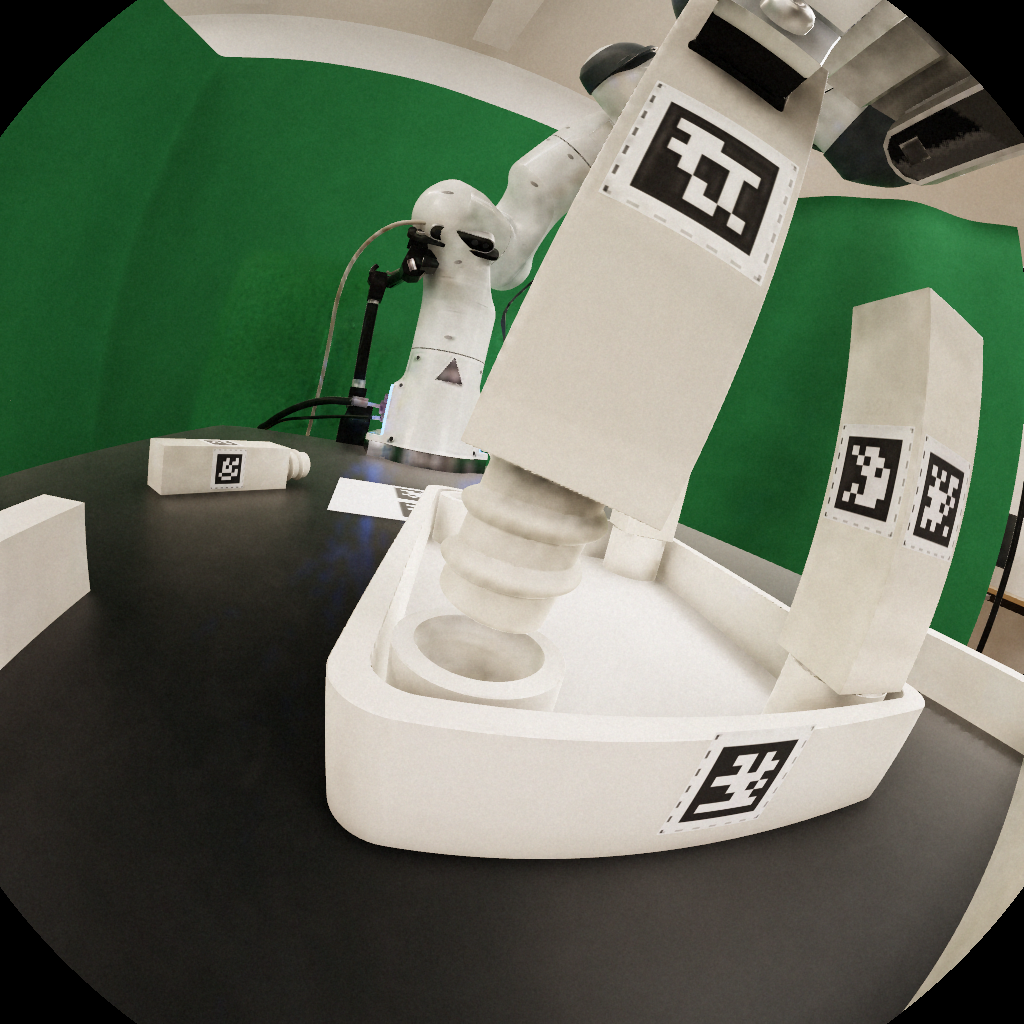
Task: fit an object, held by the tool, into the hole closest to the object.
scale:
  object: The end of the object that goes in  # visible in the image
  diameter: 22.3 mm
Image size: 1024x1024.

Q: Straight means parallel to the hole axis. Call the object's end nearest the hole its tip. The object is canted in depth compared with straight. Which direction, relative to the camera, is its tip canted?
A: Away from the camera
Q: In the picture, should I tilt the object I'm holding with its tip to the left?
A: No
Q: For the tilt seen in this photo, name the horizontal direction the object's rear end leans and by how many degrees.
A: Right, 12°
